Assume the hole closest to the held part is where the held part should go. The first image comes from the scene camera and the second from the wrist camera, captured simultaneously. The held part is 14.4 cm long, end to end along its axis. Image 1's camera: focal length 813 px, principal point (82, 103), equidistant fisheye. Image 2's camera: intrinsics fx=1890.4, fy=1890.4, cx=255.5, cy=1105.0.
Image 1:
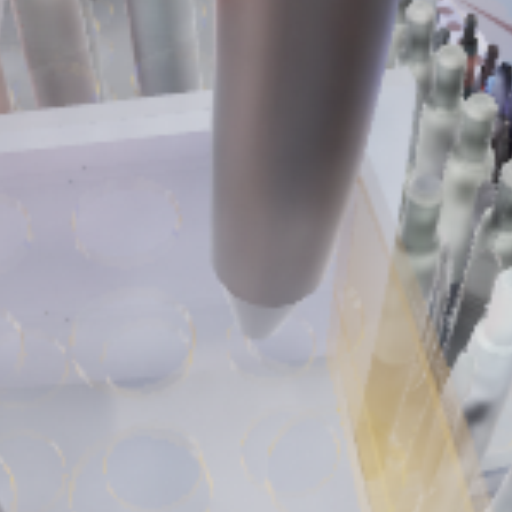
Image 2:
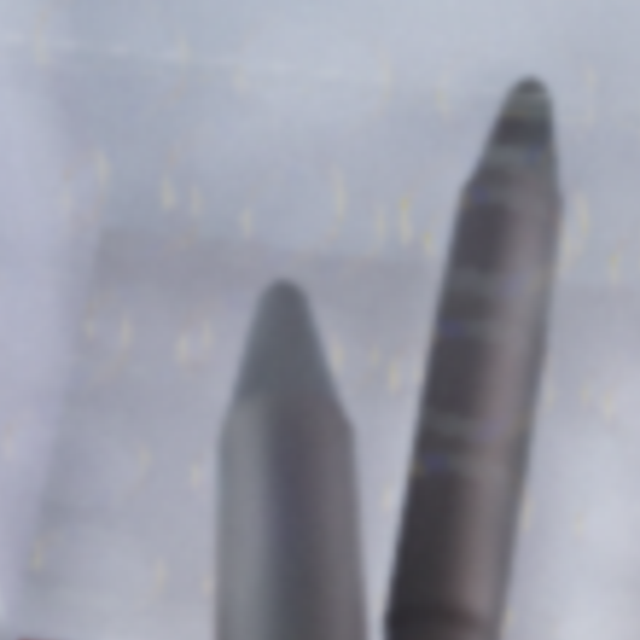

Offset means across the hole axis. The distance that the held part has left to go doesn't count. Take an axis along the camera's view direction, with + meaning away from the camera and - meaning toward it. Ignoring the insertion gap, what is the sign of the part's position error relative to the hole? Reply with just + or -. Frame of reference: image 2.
+

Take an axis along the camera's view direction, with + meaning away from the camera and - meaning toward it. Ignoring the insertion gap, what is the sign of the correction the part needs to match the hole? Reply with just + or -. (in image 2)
-

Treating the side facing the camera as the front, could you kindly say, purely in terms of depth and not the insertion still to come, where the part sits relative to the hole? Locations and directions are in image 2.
Behind it

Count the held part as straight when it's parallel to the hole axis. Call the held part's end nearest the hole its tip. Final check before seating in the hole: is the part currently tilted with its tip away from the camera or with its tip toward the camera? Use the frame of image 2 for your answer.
It is tilted with its tip 3° away from the camera.

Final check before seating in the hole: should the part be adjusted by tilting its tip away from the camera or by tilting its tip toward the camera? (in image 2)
It should be adjusted by tilting its tip 3° toward the camera.

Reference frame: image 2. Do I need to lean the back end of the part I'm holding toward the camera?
No.

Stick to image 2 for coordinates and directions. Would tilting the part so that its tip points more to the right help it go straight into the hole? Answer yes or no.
yes

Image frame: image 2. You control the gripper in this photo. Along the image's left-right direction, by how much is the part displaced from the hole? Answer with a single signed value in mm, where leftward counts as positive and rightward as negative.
-3.4 mm

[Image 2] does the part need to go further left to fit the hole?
yes
